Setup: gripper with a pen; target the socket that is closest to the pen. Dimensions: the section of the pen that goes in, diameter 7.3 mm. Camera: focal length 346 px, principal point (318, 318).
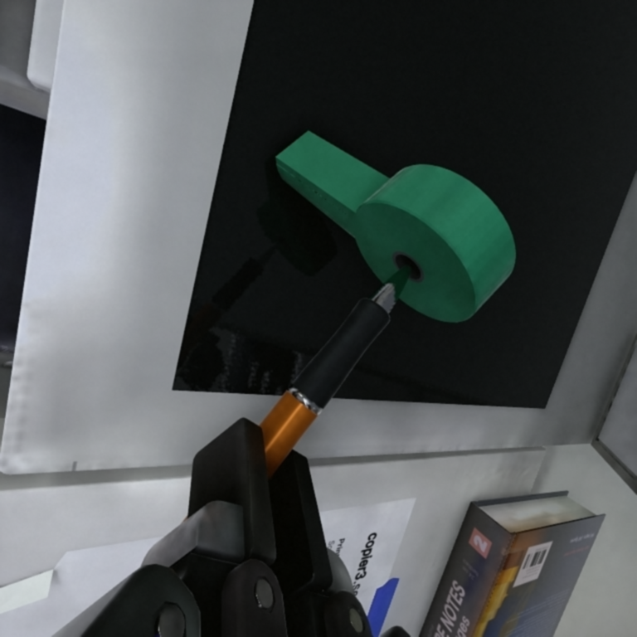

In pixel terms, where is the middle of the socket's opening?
(407, 267)
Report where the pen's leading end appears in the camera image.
(408, 267)
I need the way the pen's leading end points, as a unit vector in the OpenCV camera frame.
[0.62, -0.76, 0.17]
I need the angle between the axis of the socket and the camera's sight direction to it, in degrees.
63
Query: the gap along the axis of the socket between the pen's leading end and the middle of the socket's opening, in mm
2.4
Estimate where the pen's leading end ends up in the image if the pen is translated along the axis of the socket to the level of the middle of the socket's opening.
(413, 262)
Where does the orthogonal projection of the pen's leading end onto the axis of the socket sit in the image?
(403, 271)
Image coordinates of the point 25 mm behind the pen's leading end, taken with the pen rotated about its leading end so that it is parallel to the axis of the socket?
(356, 318)
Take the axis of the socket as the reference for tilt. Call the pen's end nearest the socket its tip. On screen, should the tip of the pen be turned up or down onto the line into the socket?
down
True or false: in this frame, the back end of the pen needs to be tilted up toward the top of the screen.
True
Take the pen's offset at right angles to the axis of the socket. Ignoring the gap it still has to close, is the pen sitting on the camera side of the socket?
Yes
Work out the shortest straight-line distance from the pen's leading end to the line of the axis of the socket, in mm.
5.0
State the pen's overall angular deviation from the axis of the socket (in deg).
7
